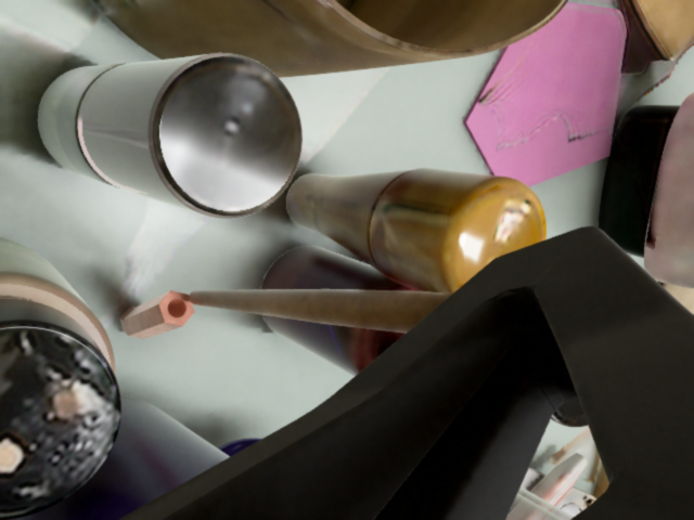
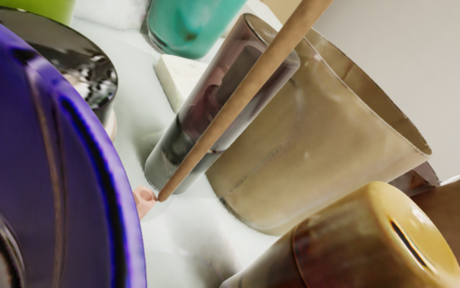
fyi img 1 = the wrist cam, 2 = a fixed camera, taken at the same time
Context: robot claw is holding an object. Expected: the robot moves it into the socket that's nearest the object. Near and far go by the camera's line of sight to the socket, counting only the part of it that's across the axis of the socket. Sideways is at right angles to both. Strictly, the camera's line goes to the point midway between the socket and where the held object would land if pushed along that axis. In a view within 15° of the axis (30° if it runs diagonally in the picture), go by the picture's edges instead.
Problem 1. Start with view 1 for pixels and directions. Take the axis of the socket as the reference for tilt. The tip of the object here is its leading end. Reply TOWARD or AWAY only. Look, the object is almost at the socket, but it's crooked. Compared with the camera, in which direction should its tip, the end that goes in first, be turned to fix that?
TOWARD
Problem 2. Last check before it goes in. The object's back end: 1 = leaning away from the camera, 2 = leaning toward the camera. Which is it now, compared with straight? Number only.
2
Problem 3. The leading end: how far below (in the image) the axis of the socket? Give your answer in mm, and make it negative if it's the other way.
-1.0
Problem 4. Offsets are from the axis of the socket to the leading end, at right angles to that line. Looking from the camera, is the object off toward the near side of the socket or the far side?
Far side
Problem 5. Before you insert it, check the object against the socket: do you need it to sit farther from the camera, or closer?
Closer
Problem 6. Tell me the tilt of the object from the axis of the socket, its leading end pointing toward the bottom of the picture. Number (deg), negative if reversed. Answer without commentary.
-8
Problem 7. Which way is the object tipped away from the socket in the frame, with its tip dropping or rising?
rising
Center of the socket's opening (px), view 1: (177, 308)
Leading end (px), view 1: (193, 297)
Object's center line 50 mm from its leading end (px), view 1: (264, 302)
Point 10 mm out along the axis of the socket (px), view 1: (188, 303)
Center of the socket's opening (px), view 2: (146, 195)
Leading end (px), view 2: (160, 199)
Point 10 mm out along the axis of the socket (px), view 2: (162, 177)
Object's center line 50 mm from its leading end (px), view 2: (242, 96)
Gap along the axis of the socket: 1.6 mm
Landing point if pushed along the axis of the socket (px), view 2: (157, 202)
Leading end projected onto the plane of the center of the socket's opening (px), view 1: (192, 298)
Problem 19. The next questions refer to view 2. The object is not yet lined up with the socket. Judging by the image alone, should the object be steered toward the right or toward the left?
Toward the left
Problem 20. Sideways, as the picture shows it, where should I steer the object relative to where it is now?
Further left
